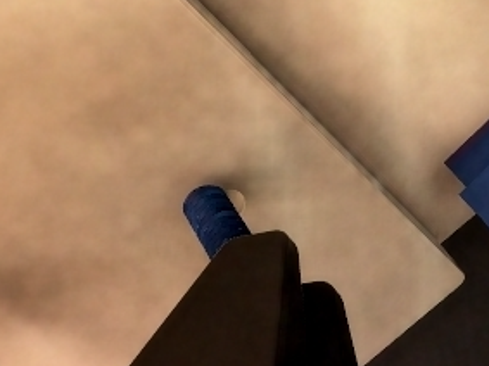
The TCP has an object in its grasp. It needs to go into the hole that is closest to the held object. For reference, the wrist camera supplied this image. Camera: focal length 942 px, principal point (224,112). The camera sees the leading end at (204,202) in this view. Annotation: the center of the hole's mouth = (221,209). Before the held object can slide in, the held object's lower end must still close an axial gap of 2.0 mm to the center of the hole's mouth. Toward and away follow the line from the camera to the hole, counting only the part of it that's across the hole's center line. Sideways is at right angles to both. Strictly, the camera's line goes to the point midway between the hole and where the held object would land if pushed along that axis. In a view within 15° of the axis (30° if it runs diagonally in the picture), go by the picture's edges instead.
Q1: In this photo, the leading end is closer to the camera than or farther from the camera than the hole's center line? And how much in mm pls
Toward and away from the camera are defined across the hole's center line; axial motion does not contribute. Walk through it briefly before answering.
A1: Leading end at (204,202), hole at (221,209)
Gap along the axis ≈ 2.0 mm
Pushed straight in, it lands at (199,195)
Its miss has a component of 23.5 px closer to the camera
Scale that way ≈ 3.72 px/mm
Offset = 23.5 / 3.72 = 6.3 mm
So: 6.3 mm closer

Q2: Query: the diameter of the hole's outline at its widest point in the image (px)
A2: 50

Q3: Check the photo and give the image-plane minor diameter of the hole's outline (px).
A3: 33

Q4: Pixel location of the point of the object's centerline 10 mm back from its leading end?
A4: (224,236)

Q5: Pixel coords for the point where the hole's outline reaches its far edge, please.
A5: (230,223)

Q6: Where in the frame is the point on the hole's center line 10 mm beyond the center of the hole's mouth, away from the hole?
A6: (244,246)

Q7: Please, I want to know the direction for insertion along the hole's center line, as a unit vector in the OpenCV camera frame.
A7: [-0.40, -0.57, 0.72]

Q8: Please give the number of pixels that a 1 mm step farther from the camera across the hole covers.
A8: 3.6

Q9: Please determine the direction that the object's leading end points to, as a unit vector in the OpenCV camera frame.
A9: [-0.36, -0.49, 0.80]

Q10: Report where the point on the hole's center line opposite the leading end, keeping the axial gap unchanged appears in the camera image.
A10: (226,216)
